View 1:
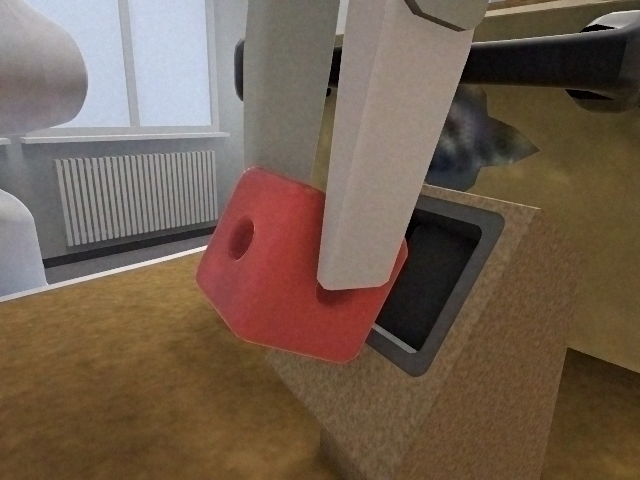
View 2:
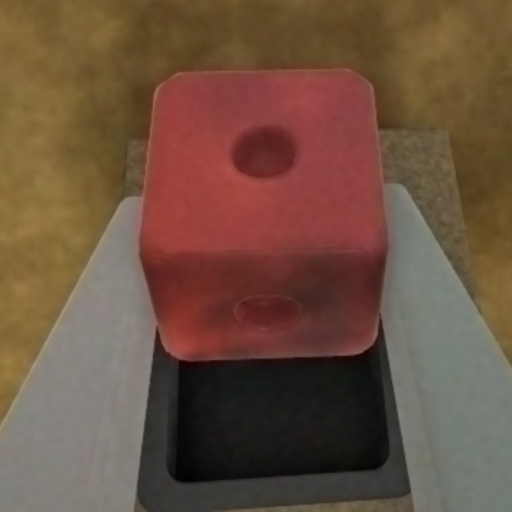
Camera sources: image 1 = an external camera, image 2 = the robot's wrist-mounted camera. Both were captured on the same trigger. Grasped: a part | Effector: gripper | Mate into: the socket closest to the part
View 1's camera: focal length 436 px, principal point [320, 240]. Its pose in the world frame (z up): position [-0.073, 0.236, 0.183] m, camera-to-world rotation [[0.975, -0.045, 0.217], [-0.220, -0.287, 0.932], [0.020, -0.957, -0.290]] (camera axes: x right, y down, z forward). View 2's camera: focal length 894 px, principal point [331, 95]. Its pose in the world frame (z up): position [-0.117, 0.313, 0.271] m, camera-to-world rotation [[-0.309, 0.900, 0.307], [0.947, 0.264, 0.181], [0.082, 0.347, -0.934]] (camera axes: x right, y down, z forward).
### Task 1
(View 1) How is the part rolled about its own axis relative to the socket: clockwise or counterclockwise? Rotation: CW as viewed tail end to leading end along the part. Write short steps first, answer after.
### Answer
Across its leading end, its midline runs from [319, 336] to [374, 226]
Matched to the socket, that would run from [320, 337] to [373, 225]
So it's rolled about 2° clockwise
Answer: clockwise
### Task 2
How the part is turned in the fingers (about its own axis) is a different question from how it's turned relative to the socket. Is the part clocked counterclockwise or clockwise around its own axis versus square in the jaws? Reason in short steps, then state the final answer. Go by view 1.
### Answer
Across its leading end, its midline runs from [319, 336] to [374, 226]
Square in the fingers, that would run from [320, 337] to [373, 225]
So it's rolled about 2° clockwise
Answer: clockwise
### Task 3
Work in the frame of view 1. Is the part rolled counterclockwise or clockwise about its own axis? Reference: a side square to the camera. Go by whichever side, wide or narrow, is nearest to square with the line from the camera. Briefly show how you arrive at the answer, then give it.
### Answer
Across its leading end, its midline runs from [319, 336] to [374, 226]
Square to the camera, that would run from [324, 340] to [369, 224]
So it's rolled about 7° clockwise
Answer: clockwise
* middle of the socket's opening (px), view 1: [402, 269]
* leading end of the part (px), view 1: [347, 281]
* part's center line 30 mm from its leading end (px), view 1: [252, 243]
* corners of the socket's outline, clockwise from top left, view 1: [390, 200], [486, 227], [416, 357], [335, 302]
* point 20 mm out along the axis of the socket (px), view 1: [355, 240]
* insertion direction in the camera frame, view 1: [0.71, 0.41, 0.58]
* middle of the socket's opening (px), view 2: [275, 365]
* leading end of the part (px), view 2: [270, 270]
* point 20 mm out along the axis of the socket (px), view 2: [274, 320]
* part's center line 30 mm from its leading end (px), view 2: [264, 162]
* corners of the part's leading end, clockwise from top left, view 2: [179, 193], [360, 188], [374, 358], [166, 366]
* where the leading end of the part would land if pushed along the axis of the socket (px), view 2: [271, 309]
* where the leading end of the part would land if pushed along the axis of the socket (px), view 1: [385, 301]
